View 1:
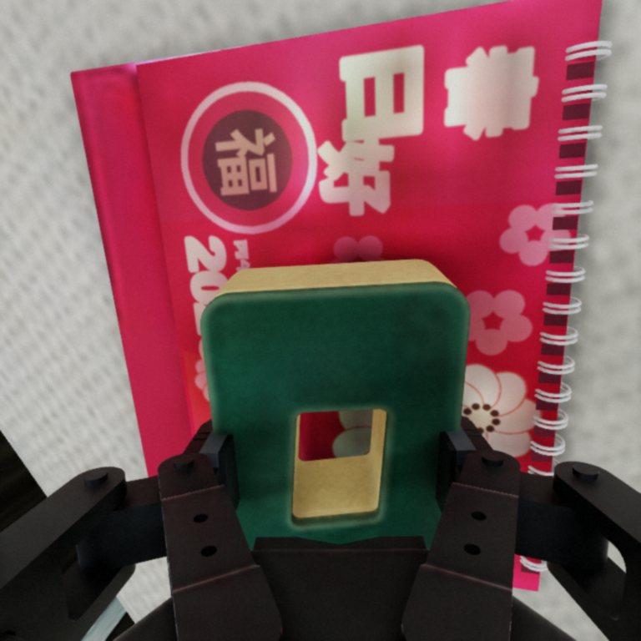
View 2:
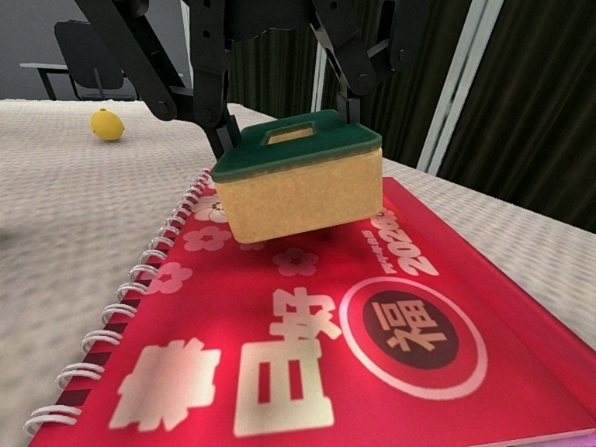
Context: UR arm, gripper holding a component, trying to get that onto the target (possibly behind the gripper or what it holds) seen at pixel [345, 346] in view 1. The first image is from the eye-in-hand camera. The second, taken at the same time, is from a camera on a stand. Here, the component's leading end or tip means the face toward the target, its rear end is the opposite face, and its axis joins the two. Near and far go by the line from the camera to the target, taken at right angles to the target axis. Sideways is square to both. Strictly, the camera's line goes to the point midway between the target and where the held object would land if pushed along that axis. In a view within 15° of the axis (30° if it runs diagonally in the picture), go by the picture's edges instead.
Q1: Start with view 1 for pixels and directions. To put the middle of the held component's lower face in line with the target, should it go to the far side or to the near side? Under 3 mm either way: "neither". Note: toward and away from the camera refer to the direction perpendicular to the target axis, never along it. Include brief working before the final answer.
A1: View 1: leading end at [335, 417], target at [345, 346]
View 2: leading end at [300, 184], target at [301, 227]
Let g be the gap along the axis, d the offset away from view 1's camera, and s the offset to the right in view 1
s ≈ 8.7 mm
In view 1 it looks 23.7 mm out along the axis: 0.42 g + 0.91 d - 0.06 s = 23.7
In view 2 it looks 26.5 mm out along the axis: 0.85 g + 0.5 d + 0.16 s = 26.5
Solving: g = 19.1 mm, d = 17.8 mm
=> near side

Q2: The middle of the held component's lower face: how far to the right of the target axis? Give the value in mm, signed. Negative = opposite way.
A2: 8.7

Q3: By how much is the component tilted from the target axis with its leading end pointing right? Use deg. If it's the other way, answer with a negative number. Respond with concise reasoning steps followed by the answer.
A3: Leading end at [335, 417]
30 mm back along its center line: [336, 472]
If it were straight, that would be at [311, 469]
The difference has a component of 24.0 px right
At about 3.44 px/mm, that's 24.0 / 3.44 = 7.0 mm
Its rear end leans asin(7.0 / 30) = 13° that way, so its leading end points left
=> -13

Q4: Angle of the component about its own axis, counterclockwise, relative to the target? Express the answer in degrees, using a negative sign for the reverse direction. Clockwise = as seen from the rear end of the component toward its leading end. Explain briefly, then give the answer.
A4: Across its leading end, its midline runs from [239, 419] to [432, 416]
Matched to the target, that would run from [240, 422] to [432, 413]
So it's rolled about 2° clockwise
=> -2
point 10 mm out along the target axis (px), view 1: [339, 356]
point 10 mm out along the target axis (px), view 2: [302, 212]
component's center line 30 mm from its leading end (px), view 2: [290, 135]
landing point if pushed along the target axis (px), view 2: [298, 211]
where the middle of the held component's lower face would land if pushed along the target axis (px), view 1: [346, 393]
